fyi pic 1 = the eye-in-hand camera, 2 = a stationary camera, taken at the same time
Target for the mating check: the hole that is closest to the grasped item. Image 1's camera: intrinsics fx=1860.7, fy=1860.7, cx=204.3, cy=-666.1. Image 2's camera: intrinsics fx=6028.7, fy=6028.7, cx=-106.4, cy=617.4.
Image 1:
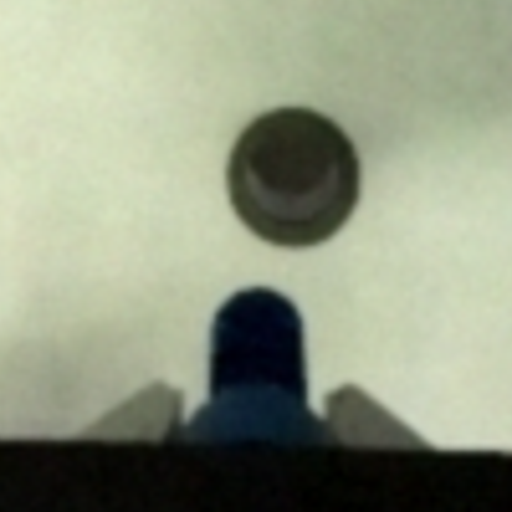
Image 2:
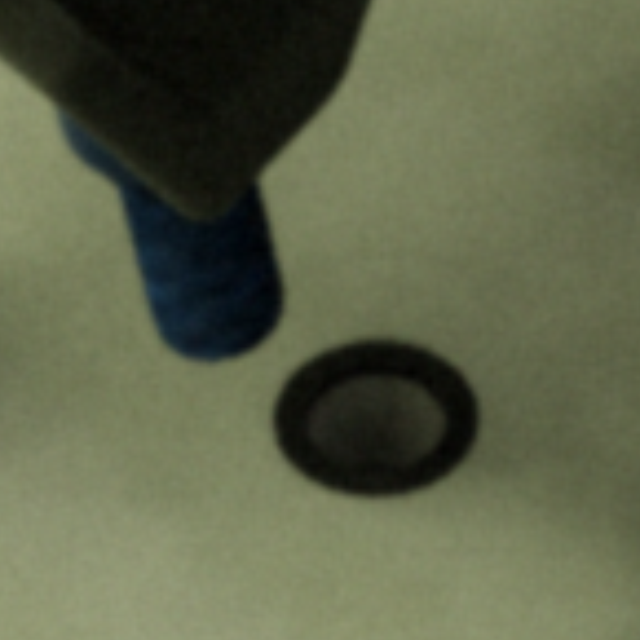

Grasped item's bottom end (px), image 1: (257, 330)
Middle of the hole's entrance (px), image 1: (293, 177)
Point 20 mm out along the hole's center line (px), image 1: (298, 244)
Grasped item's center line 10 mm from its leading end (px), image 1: (255, 392)
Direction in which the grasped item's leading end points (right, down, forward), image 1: [0.04, 0.02, 1.00]
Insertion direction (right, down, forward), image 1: [0.02, 0.16, 0.99]
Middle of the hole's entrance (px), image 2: (375, 417)
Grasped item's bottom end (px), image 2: (219, 308)
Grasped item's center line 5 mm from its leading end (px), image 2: (206, 258)
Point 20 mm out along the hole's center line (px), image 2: (371, 204)
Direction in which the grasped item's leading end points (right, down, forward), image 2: [0.20, 0.56, 0.80]
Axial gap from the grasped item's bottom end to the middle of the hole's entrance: 14 mm
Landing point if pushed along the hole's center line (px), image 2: (227, 454)
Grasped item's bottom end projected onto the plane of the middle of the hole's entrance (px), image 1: (257, 277)
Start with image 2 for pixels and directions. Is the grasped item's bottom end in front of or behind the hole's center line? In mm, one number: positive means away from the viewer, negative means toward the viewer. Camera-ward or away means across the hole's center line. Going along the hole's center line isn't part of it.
-3
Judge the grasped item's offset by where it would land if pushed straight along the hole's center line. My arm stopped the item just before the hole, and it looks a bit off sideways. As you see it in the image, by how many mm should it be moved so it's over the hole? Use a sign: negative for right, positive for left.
-9 mm
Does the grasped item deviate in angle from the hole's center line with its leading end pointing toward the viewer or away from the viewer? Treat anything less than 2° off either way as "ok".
Away
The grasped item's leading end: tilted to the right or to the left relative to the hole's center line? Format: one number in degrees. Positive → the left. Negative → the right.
-7
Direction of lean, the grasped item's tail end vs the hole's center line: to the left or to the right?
Left
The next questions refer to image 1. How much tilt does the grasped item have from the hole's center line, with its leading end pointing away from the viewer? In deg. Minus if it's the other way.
-8
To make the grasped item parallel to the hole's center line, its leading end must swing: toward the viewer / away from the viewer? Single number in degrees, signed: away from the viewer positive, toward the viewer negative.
8
